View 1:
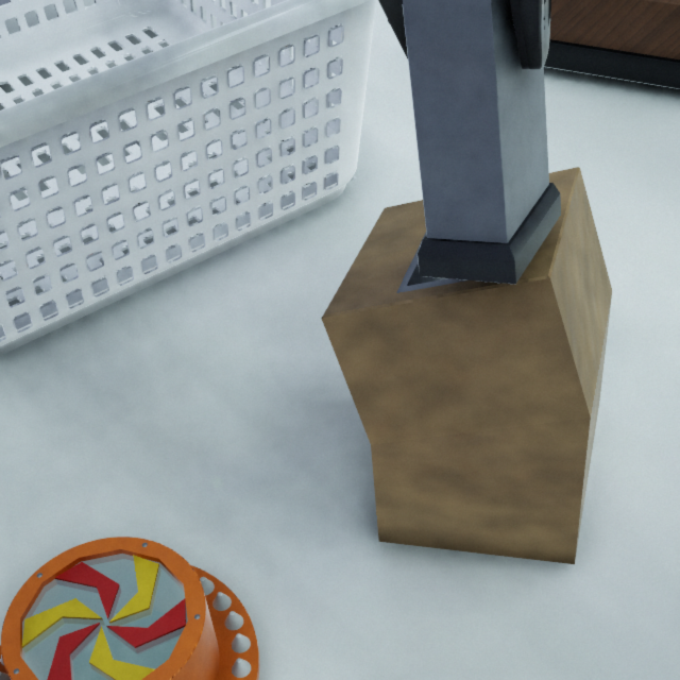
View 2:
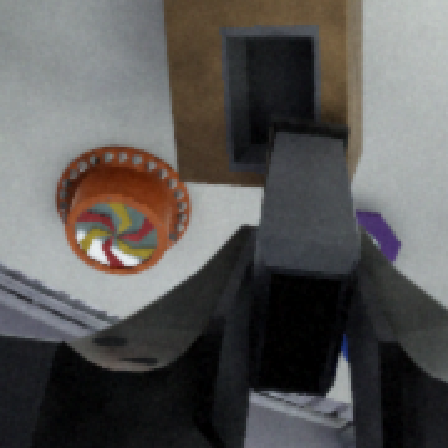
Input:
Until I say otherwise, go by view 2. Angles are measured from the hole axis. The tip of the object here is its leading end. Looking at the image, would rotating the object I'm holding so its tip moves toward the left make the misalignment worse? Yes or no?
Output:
Yes
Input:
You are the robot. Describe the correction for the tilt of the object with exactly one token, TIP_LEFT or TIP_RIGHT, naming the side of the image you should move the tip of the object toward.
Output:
TIP_RIGHT
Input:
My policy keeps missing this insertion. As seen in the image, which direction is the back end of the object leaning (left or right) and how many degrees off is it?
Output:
Right, 12 degrees
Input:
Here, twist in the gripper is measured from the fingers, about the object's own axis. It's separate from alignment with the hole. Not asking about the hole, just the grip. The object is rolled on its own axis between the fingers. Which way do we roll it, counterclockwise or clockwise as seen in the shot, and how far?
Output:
Counterclockwise, 7°
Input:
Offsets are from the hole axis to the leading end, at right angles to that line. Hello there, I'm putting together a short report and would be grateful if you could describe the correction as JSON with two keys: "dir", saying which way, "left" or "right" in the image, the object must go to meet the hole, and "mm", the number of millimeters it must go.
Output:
{"dir": "left", "mm": 12.8}
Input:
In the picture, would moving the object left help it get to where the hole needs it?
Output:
Yes
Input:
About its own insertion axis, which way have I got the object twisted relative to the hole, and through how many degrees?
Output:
Clockwise, through 8 degrees.
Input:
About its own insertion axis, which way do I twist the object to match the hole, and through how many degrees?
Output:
Counterclockwise, through 8 degrees.
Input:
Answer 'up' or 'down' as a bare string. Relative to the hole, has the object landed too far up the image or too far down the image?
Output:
down
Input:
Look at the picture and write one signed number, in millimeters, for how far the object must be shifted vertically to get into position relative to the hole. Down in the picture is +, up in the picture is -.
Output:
-23.9 mm
